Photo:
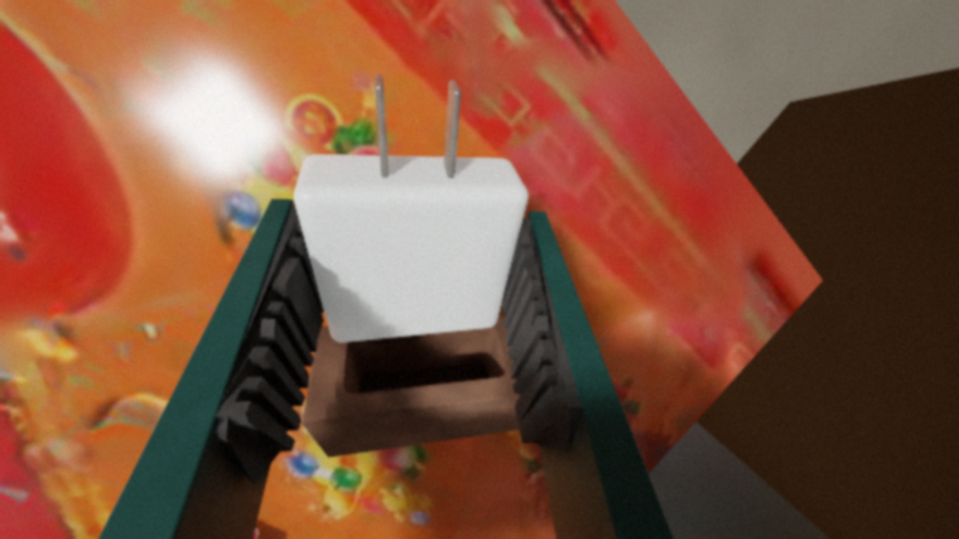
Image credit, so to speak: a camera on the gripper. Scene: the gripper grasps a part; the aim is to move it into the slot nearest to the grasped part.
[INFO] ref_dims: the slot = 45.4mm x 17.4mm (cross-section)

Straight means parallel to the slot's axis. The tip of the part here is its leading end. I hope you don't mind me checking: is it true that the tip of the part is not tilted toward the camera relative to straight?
No
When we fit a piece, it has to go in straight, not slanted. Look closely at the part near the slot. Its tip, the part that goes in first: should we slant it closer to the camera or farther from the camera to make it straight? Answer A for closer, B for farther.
B
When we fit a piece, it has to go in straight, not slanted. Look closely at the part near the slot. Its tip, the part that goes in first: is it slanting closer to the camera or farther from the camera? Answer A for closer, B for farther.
A
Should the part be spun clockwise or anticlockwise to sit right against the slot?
clockwise
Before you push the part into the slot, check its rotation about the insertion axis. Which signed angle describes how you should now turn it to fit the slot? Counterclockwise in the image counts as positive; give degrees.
-2°
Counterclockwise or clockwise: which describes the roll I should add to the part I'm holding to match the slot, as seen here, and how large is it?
Clockwise, 2°.
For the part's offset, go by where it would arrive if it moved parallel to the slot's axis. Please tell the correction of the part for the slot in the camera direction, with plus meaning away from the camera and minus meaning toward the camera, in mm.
-8 mm
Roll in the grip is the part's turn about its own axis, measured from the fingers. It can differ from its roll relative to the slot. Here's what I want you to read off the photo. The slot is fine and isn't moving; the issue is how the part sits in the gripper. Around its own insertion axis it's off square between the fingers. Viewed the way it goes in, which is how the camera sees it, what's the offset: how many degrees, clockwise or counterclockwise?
6 degrees counterclockwise
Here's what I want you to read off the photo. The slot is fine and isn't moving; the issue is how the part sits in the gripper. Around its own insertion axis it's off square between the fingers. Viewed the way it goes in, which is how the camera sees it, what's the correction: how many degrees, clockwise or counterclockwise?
6 degrees clockwise
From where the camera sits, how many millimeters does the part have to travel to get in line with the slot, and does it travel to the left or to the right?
3 mm, to the right
